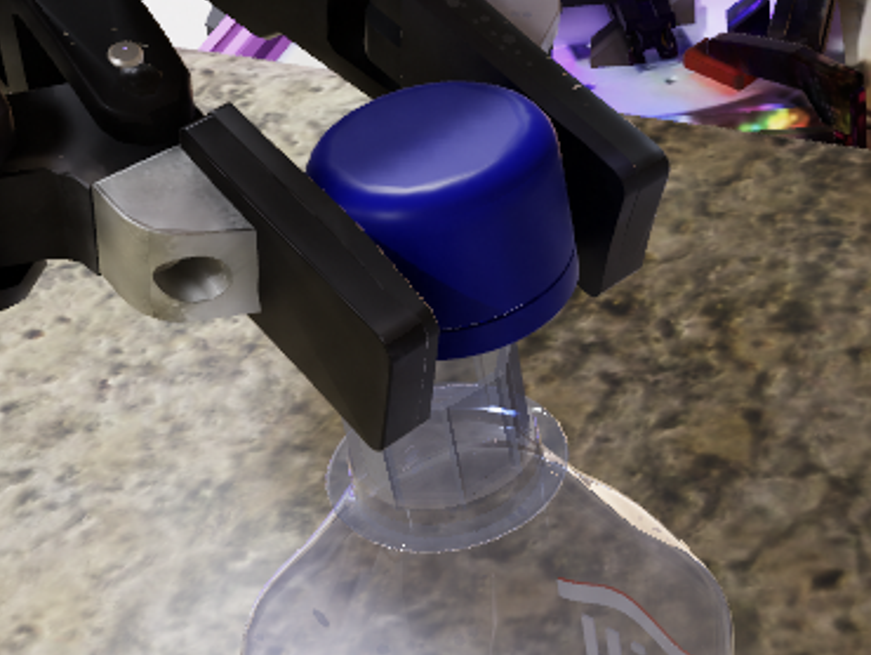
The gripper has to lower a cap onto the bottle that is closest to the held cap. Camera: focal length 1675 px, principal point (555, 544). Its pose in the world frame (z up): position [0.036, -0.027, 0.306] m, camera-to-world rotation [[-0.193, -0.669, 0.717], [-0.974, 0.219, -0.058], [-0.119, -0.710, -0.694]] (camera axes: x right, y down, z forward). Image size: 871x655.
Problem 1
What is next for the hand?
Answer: Move the cap 6.0 mm left and 3.8 mm away from the camera. Then push it straight on.

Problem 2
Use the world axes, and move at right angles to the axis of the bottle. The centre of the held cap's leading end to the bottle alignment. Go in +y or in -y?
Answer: +y

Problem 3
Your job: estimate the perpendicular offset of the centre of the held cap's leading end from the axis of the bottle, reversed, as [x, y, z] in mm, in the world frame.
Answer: [3.9, 5.9, 0.0]

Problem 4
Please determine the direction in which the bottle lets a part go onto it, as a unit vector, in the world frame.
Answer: [0.00, 0.00, -1.00]

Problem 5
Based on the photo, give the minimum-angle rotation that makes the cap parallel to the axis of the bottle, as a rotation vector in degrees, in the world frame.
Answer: [1, -1, 0]
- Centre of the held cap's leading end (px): (459, 286)
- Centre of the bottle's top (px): (422, 352)
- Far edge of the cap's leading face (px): (444, 222)
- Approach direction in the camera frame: [0.12, 0.71, 0.69]
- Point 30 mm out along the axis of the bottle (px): (376, 144)
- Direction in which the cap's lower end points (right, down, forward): [0.15, 0.71, 0.68]
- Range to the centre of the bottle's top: 21.3 cm
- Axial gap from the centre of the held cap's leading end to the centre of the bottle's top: 11.4 mm
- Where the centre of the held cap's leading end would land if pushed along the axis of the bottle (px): (473, 361)
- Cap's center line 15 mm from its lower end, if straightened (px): (438, 178)
